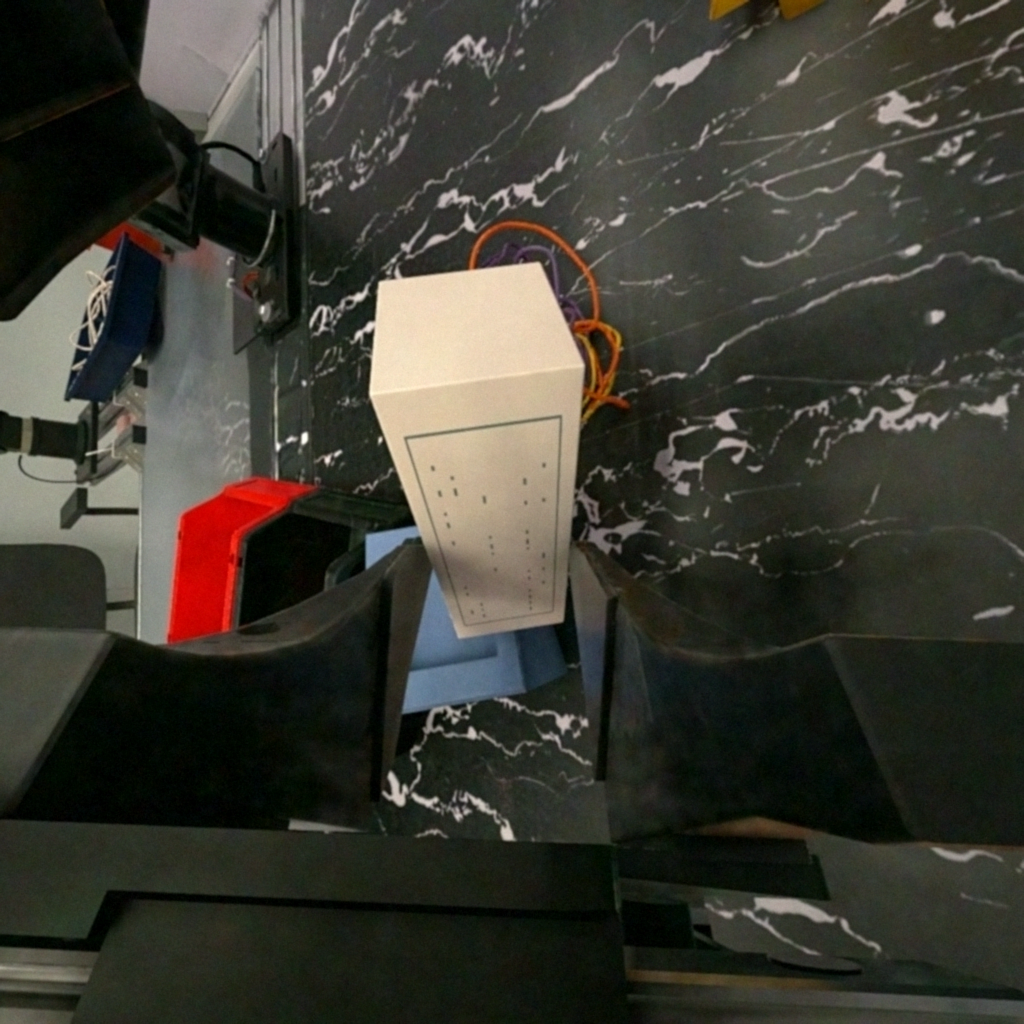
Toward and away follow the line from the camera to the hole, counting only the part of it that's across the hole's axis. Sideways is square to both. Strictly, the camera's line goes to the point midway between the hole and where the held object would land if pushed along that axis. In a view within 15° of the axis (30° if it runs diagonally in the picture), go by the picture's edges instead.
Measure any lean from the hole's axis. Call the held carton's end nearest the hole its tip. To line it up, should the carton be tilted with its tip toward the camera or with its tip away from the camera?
Tilt it 9° with its tip away from the camera.

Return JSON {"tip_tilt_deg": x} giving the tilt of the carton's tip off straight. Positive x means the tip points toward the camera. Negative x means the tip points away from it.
{"tip_tilt_deg": 9}

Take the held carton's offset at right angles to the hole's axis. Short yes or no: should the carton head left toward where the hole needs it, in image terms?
Yes

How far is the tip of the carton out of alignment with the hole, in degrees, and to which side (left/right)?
7 degrees, left
